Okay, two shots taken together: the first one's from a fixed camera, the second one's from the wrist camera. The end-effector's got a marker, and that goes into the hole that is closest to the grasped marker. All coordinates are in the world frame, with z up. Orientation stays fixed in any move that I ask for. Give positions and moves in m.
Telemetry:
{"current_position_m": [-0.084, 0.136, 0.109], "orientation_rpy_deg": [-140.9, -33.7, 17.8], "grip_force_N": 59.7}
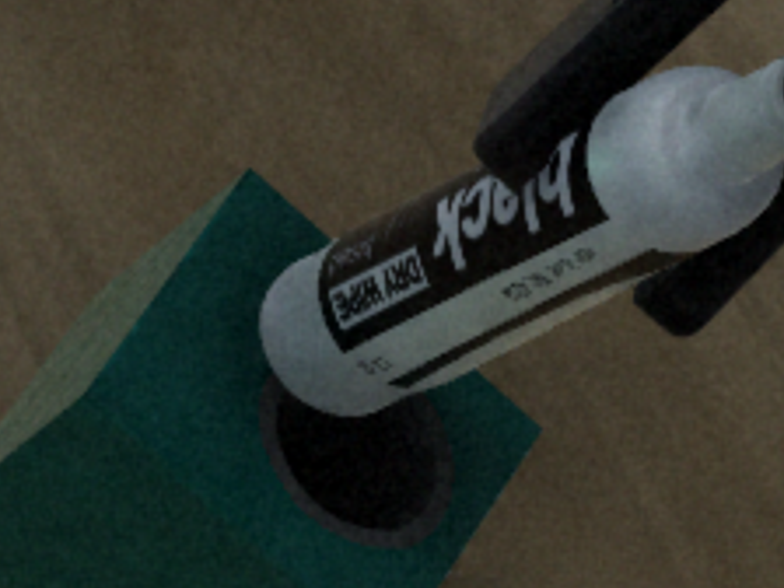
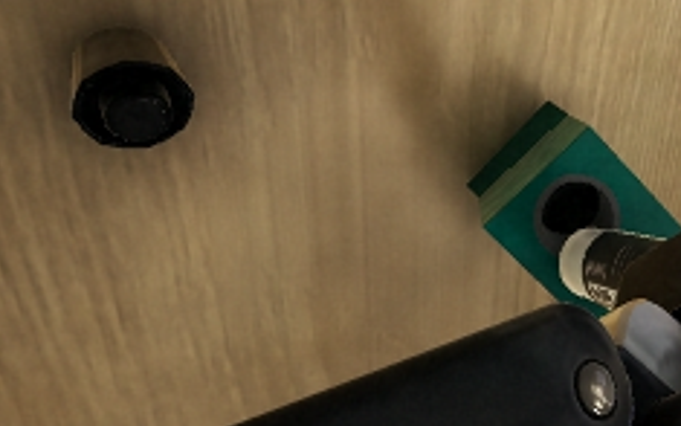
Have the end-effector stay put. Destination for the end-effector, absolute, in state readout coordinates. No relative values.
[-0.084, 0.136, 0.109]
